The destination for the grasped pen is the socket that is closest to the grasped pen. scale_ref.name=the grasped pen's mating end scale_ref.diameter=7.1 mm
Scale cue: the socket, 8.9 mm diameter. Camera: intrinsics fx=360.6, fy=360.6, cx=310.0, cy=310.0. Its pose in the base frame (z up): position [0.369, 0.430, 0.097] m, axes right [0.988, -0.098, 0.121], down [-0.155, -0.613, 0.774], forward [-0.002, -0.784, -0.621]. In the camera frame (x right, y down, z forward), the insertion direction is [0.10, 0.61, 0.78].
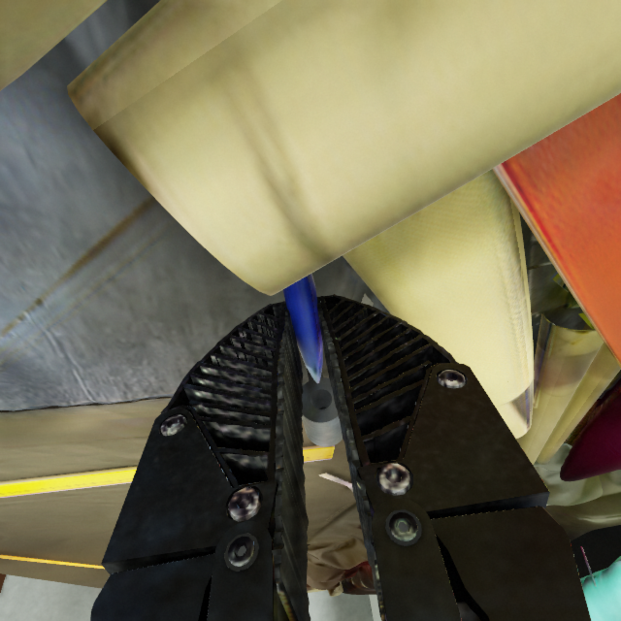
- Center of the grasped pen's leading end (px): [317, 382]
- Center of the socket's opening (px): [321, 399]
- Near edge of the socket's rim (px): [323, 409]
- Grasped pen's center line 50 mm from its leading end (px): [303, 309]
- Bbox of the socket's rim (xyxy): [310, 389, 331, 409]
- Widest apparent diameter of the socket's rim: 21 px
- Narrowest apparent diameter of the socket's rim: 20 px
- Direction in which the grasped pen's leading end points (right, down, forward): [0.10, 0.60, 0.79]
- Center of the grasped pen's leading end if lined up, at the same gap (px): [320, 394]
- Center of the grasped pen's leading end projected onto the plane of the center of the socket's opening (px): [318, 386]
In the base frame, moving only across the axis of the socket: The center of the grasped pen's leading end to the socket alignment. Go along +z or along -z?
+z
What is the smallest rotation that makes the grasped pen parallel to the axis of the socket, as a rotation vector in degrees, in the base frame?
[-1, 0, 0]
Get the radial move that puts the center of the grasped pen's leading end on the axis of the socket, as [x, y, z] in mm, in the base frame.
[0.3, 0.0, 5.8]
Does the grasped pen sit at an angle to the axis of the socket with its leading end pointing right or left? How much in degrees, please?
0°
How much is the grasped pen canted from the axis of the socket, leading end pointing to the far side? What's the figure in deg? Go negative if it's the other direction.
+1
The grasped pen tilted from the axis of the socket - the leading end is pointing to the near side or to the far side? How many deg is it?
Far side, 1°
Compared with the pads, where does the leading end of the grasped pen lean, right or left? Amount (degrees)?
Left, 1°
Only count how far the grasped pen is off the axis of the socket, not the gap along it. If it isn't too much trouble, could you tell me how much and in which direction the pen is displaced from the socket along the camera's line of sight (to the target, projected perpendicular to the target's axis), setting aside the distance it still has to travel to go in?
5.8 mm away from the camera
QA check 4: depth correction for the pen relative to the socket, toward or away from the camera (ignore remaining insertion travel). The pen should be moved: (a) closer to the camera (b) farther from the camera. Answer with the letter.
a
